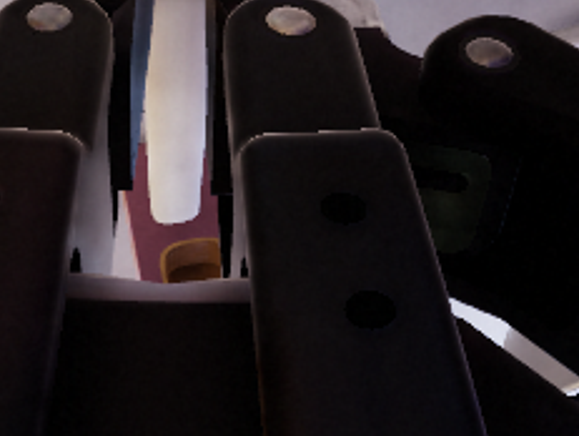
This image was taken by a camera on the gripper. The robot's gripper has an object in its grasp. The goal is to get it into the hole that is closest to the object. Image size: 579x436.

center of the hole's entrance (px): (197, 267)
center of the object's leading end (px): (174, 207)
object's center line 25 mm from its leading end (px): (174, 165)
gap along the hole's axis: 29 mm
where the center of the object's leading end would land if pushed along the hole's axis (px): (175, 257)
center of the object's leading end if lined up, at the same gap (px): (198, 217)

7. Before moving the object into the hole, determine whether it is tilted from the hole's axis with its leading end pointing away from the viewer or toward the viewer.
away

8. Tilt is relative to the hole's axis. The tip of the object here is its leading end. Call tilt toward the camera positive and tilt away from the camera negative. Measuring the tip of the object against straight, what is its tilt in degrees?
-7°

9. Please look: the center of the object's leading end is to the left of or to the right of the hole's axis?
left

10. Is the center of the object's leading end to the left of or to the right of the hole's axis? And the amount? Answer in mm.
6 mm left

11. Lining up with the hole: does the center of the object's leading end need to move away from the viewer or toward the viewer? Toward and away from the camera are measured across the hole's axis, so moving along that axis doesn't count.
toward

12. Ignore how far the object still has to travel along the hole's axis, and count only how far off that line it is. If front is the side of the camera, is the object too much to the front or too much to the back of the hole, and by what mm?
Too much to the back, 3 mm.
